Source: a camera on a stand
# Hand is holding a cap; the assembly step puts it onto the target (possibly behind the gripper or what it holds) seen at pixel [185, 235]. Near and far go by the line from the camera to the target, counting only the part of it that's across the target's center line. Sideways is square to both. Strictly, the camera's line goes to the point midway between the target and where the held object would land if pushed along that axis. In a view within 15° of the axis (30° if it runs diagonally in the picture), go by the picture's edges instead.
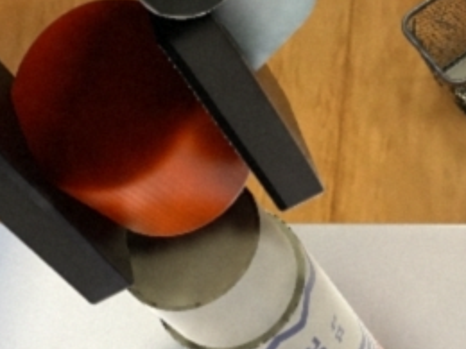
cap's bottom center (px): (171, 147)
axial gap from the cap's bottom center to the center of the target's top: 6.7 mm
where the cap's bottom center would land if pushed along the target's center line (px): (187, 166)
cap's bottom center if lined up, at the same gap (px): (168, 218)
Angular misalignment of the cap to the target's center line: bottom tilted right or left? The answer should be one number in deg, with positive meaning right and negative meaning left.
5
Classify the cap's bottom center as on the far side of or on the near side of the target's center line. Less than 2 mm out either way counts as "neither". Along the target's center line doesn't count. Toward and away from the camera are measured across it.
far side
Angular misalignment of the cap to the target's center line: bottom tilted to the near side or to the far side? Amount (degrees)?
6 degrees to the far side
